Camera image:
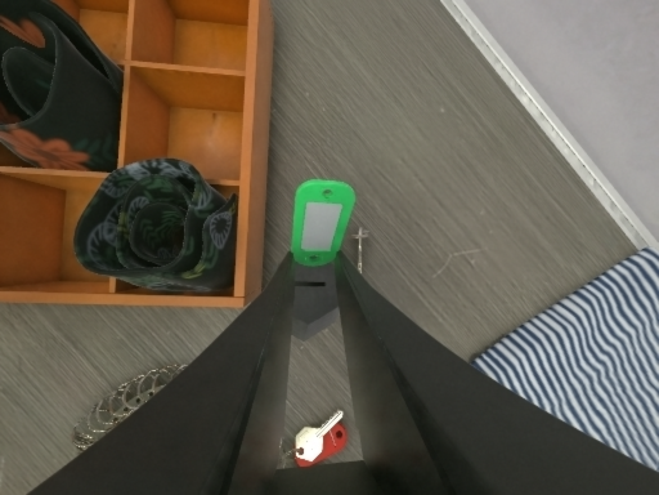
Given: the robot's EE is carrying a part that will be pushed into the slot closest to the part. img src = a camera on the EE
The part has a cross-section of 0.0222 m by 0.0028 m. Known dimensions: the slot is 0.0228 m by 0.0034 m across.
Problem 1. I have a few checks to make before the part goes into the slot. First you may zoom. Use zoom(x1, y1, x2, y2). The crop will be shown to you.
zoom(220, 160, 380, 320)
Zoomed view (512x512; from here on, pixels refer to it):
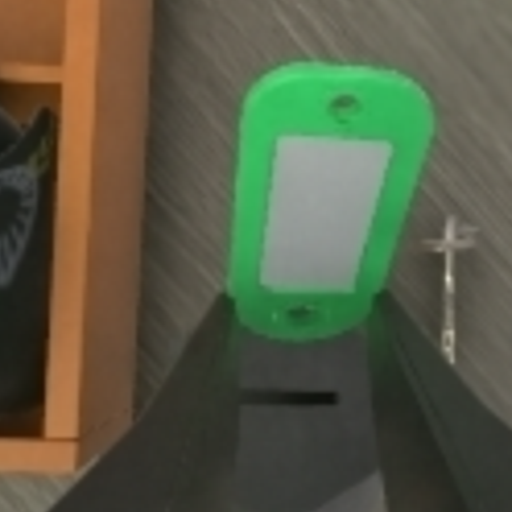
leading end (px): [295, 335]
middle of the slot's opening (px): [281, 398]
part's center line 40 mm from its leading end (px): [335, 140]
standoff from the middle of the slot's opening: 26.4 mm
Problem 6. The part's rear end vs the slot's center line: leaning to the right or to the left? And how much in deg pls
right, 1°
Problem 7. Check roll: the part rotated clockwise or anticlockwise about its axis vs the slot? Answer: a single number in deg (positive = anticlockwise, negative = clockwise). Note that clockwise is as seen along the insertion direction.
2
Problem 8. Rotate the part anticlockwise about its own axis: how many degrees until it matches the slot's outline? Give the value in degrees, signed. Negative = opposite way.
-2
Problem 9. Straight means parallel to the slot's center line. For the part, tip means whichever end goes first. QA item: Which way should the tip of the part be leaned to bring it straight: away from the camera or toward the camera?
The tip should be leaned 2° away from the camera.
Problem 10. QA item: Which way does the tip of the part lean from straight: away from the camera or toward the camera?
The tip leans 2° toward the camera.
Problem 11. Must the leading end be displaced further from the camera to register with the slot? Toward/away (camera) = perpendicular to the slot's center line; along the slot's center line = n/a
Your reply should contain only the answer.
yes
